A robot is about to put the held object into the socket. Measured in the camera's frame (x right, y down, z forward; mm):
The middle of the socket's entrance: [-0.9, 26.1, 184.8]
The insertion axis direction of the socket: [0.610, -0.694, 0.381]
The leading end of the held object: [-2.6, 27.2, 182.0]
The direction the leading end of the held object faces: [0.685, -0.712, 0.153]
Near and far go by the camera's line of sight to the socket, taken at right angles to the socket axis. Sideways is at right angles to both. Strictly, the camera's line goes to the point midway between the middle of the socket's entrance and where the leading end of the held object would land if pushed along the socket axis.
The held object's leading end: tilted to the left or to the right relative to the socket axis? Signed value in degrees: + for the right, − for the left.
3.8
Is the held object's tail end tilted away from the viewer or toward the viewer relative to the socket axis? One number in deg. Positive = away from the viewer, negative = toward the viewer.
13.3
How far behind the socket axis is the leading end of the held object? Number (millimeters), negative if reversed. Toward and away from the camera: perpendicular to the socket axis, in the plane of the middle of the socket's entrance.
-1.8
